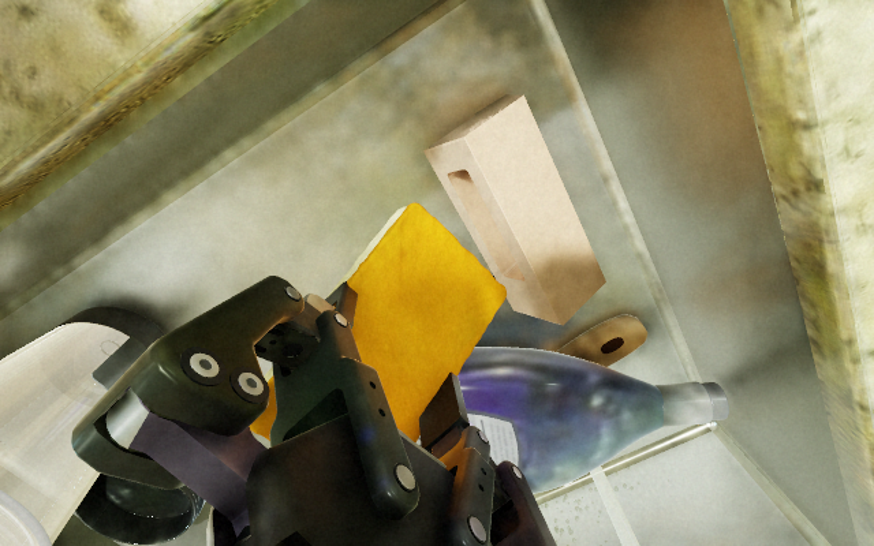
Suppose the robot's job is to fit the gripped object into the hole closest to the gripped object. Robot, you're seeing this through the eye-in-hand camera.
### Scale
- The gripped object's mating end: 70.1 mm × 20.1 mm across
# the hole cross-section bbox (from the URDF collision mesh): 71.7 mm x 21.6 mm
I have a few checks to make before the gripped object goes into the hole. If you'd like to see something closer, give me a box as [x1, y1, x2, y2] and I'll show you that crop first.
[200, 60, 560, 420]
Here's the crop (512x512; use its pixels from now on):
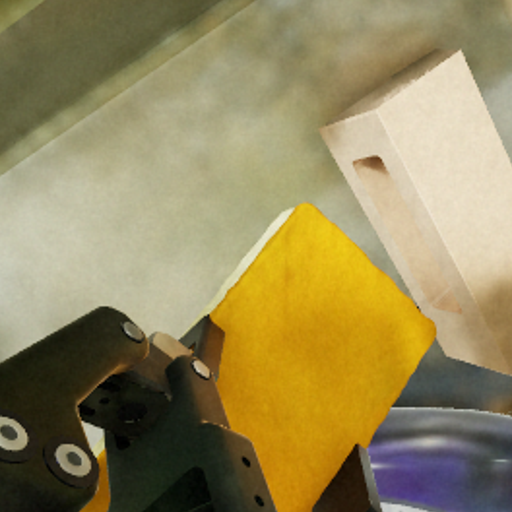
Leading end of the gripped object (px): (366, 267)
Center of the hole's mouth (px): (408, 238)
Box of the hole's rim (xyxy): [349, 154, 464, 314]
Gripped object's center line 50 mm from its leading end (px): (285, 382)
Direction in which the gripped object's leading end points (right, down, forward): [0.55, -0.77, 0.33]
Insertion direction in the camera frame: [0.74, -0.60, 0.31]
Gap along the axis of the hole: 25.6 mm
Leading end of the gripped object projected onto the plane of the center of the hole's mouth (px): (416, 227)

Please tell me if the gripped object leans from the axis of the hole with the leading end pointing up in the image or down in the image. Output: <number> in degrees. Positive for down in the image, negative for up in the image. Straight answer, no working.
-14

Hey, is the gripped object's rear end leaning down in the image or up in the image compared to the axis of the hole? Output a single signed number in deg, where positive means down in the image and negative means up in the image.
+14

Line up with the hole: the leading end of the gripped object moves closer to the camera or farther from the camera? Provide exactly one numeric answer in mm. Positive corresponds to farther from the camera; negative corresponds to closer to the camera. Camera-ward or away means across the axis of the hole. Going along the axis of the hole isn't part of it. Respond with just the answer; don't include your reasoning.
+11.1

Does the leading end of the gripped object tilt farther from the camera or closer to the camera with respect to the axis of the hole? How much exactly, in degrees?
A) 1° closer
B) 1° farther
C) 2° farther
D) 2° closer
C

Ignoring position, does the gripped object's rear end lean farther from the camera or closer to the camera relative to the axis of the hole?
Closer

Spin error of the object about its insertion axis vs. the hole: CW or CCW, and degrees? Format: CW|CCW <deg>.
CCW 5
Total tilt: 14°
